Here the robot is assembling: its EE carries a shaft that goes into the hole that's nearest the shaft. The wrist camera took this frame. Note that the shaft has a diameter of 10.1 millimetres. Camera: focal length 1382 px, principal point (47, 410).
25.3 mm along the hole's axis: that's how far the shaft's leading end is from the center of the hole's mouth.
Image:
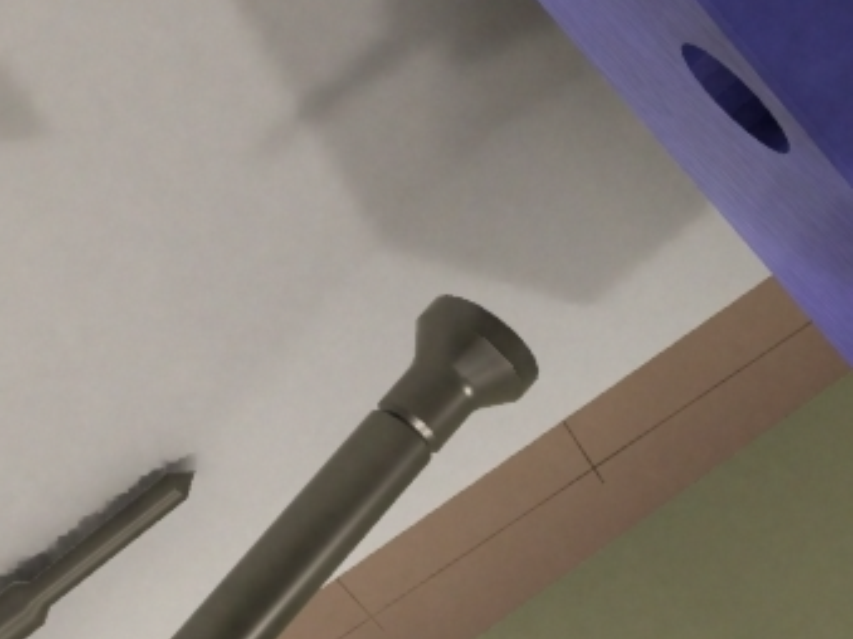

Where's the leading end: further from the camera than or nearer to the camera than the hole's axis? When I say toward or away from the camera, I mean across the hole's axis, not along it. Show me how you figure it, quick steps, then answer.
Leading end at (487, 335), hole at (734, 98)
Gap along the axis ≈ 25.3 mm
Pushed straight in, it lands at (758, 110)
Its miss has a component of 9.0 px nearer to the camera
Scale that way ≈ 3.07 px/mm
Offset = 9.0 / 3.07 = 2.9 mm
So: Nearer
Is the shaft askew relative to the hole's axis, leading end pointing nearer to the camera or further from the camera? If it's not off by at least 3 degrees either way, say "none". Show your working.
If it were straight, the shaft would be seen about 90° from end-on
It's seen about 67° from end-on
Its back end leans 90 - 67 = 23° nearer to the camera, so its leading end points further from the camera
So: Further
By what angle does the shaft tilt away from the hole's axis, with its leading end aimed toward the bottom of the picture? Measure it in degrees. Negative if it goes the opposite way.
-8
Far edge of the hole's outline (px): (722, 109)
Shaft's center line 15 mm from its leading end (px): (367, 473)
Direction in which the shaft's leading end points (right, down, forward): [0.67, -0.72, 0.16]
